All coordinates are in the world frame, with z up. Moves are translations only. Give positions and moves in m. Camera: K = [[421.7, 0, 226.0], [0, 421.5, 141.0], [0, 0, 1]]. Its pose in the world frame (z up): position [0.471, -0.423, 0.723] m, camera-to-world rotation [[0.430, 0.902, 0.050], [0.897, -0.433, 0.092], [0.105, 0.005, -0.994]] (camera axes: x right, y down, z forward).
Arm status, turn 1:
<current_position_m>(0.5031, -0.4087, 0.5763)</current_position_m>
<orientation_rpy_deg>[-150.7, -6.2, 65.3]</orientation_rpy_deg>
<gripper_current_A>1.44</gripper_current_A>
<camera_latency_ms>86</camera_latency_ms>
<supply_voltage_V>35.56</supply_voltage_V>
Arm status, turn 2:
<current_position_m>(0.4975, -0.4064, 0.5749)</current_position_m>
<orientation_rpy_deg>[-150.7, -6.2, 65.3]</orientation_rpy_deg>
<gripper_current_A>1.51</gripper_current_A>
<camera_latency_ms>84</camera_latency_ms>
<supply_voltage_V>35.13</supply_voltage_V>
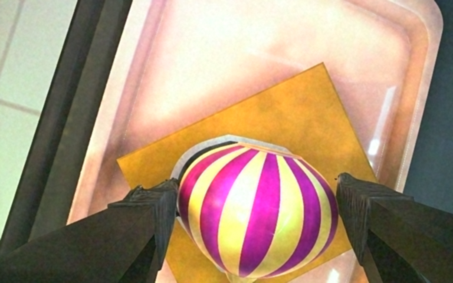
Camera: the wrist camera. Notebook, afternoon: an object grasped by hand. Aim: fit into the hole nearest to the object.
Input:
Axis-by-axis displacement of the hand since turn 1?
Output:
(-0.0056, 0.0023, -0.0014)

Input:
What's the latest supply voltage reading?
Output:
35.13 V
